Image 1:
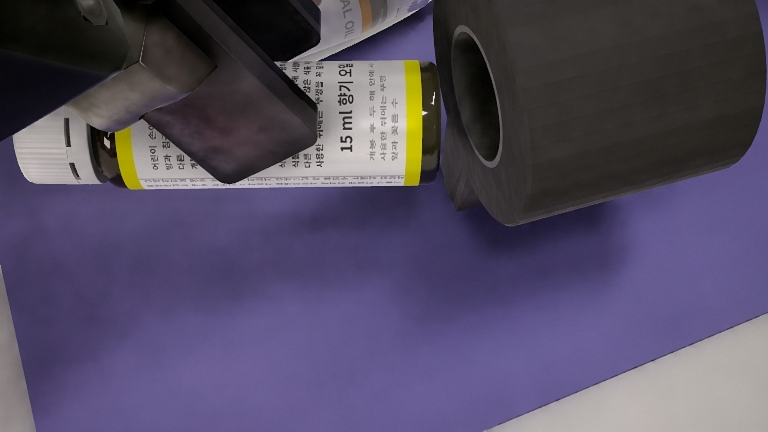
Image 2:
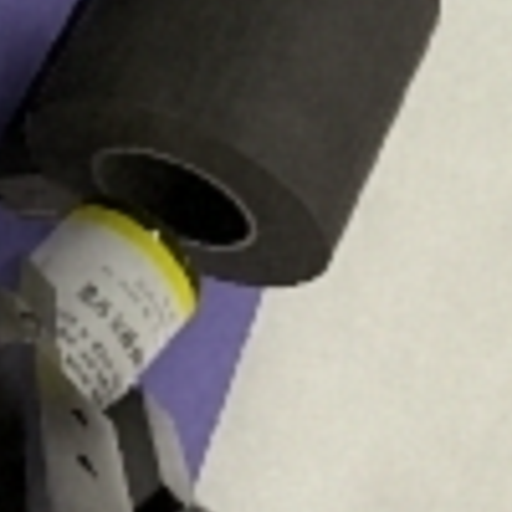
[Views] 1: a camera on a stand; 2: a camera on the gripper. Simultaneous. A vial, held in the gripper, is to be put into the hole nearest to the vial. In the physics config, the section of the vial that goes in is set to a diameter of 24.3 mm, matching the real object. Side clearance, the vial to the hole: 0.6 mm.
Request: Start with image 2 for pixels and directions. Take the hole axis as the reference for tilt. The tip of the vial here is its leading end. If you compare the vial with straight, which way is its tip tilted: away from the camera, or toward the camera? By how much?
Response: Away from the camera, 8 degrees

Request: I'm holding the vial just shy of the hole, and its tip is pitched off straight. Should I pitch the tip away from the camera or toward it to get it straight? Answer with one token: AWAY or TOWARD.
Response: TOWARD

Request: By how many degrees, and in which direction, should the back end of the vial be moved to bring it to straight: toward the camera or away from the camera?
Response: 8°, away from the camera

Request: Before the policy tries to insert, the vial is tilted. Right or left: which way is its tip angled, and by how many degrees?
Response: Right, 13 degrees

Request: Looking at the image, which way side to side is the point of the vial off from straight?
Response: Right

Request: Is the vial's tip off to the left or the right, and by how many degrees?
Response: The right, 13°

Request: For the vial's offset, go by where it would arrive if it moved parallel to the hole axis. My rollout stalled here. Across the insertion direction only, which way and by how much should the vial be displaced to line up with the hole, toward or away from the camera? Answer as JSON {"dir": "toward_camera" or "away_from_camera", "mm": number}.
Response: {"dir": "toward_camera", "mm": 4}

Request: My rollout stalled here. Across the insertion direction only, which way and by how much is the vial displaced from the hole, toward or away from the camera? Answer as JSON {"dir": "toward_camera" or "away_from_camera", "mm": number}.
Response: {"dir": "away_from_camera", "mm": 4}
